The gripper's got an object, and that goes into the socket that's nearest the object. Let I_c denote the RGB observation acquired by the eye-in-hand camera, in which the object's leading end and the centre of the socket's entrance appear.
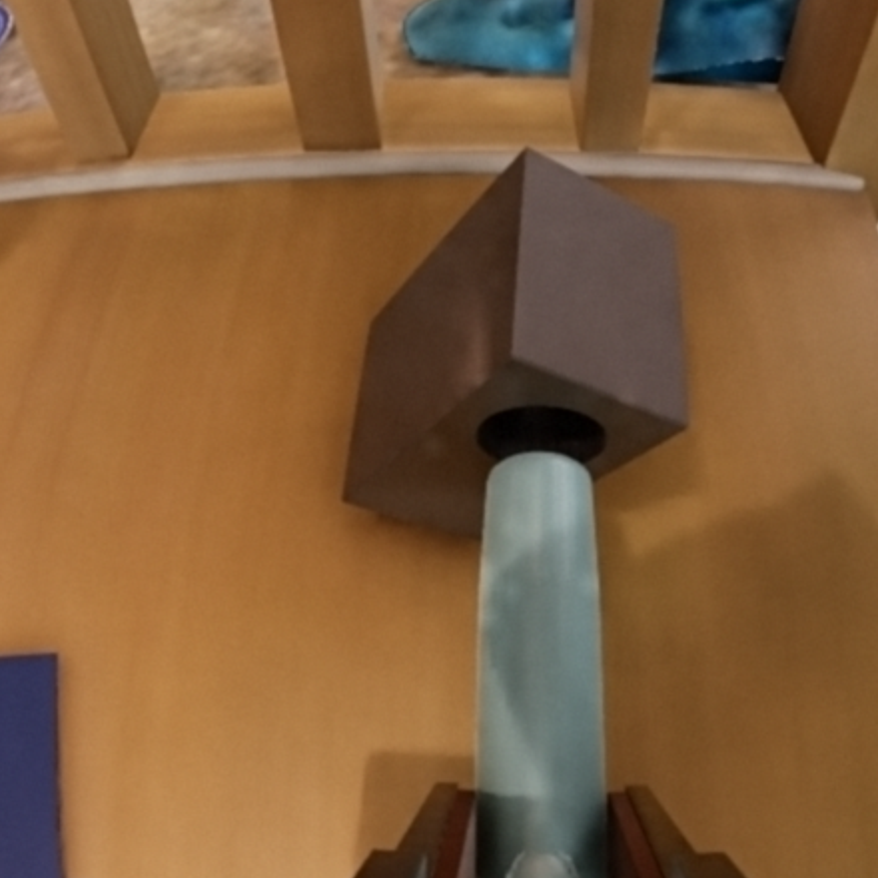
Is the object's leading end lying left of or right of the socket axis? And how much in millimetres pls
Left, 0.2 mm
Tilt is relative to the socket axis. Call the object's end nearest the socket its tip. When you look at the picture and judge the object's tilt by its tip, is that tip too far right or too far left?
The tip is too far left.
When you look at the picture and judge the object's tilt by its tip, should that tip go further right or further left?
The tip should go further right.
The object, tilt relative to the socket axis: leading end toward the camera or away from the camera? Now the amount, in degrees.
0°
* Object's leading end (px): x=539, y=470
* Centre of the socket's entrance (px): x=541, y=439
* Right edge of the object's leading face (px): x=588, y=470
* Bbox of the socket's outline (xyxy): [476, 405, 607, 469]
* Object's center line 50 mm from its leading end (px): x=539, y=731
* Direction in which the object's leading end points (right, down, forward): [-0.02, -0.87, 0.49]
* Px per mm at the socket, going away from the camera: 2.4
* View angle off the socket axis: 62°
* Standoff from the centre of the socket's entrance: 8.4 mm
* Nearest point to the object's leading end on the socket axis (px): x=540, y=477
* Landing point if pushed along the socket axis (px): x=540, y=432
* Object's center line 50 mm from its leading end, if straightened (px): x=531, y=731
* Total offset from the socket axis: 3.1 mm
